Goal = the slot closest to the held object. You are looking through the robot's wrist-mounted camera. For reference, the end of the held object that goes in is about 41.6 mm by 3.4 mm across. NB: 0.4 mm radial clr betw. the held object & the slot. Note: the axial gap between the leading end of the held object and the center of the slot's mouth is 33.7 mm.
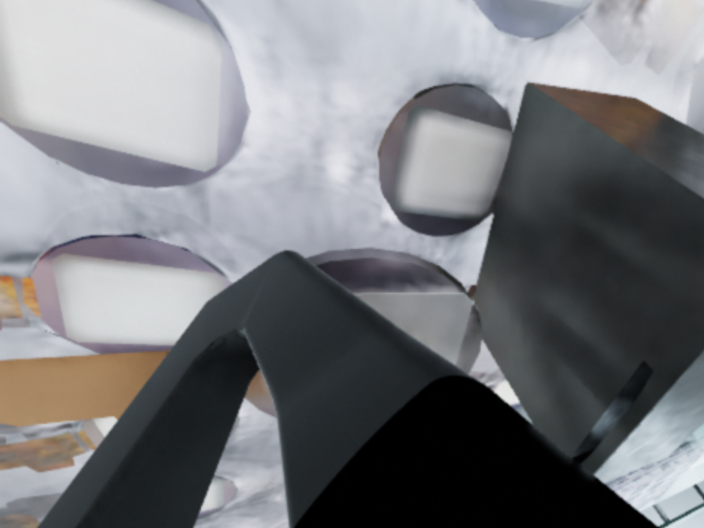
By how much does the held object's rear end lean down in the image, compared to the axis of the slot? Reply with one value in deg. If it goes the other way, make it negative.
-4

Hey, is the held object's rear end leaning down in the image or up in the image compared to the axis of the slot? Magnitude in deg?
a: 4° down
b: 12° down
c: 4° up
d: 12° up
c

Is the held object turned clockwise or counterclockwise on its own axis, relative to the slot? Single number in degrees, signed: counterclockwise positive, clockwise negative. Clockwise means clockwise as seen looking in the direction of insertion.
0

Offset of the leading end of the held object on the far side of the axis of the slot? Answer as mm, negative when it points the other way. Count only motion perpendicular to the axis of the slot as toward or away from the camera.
-10.9

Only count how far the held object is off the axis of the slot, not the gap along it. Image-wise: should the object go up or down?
Down

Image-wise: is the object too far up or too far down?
Too far up

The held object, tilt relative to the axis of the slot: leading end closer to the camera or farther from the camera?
Closer

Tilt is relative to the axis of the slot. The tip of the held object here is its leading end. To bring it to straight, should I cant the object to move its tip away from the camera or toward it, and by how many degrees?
Tip away from the camera, 3°
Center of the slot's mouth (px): (606, 422)
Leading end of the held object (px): (478, 345)
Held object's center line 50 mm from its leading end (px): (160, 383)
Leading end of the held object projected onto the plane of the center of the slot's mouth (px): (609, 321)
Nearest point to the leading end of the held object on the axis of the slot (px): (487, 462)
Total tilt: 5°
